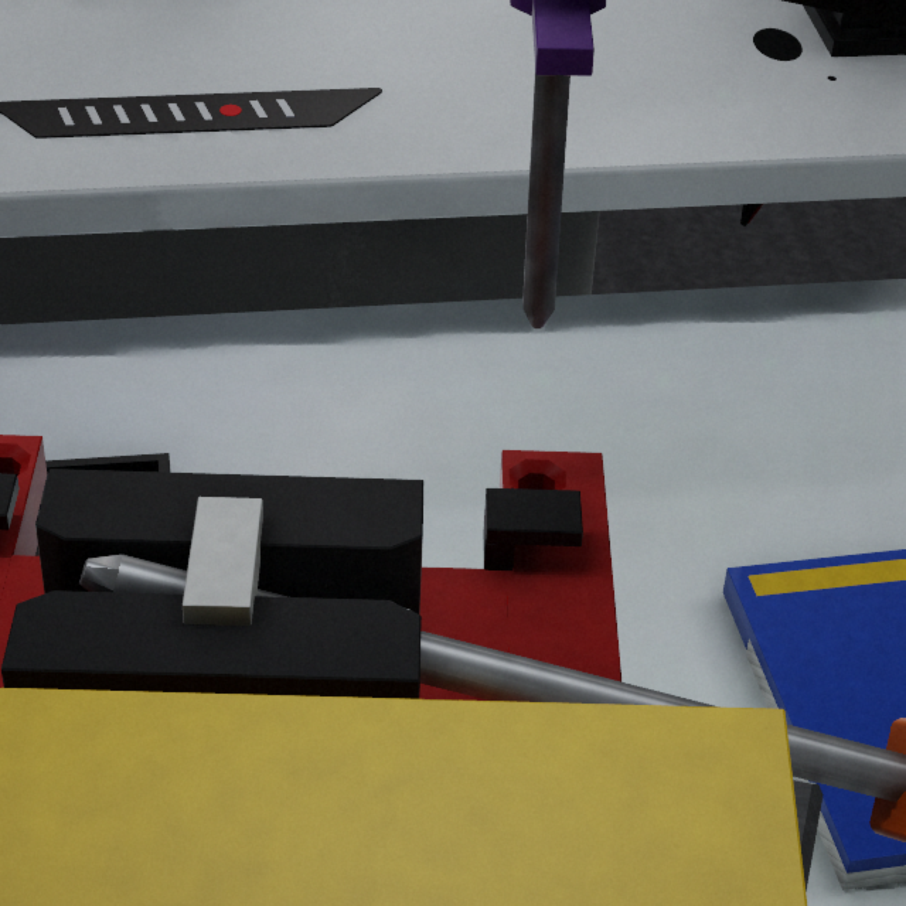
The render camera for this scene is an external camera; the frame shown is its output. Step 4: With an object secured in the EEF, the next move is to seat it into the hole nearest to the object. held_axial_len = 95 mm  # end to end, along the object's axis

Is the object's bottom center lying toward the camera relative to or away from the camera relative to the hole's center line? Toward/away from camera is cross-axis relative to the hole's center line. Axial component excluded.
away

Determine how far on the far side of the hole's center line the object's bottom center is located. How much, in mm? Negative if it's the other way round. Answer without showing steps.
5.2

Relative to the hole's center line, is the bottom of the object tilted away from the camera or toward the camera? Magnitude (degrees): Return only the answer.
0 degrees

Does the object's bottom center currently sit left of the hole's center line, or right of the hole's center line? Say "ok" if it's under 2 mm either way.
left

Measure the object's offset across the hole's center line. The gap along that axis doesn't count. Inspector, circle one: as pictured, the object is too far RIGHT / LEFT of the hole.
Left

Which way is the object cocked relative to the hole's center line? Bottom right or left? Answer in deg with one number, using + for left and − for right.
-1
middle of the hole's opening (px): [537, 478]
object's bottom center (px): [537, 326]
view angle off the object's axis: 53 degrees
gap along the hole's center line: 33.8 mm
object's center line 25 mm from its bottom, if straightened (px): [546, 216]
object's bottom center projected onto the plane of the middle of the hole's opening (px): [526, 460]
